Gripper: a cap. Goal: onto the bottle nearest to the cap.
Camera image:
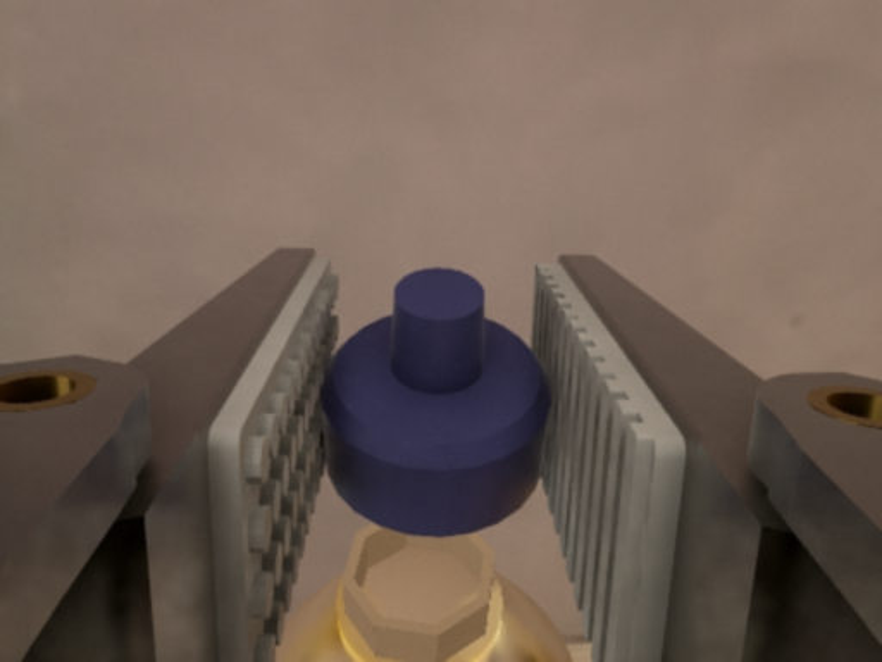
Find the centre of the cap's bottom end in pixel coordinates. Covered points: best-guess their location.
[434, 449]
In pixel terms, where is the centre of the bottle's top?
[420, 566]
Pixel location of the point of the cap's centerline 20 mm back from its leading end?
[438, 309]
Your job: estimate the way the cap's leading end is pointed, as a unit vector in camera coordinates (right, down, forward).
[-0.03, 0.79, 0.61]
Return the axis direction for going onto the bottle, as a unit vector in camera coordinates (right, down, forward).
[-0.02, 0.79, 0.62]
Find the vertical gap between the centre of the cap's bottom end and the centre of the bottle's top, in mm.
20 mm
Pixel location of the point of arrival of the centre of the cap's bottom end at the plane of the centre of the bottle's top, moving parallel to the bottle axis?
[432, 555]
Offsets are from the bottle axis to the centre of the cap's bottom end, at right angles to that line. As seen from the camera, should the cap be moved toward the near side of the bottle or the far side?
near
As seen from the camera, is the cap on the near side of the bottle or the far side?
far
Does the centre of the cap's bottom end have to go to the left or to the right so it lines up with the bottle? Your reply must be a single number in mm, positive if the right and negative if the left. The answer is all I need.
-2
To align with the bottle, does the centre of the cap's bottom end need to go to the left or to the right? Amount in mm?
left, 2 mm
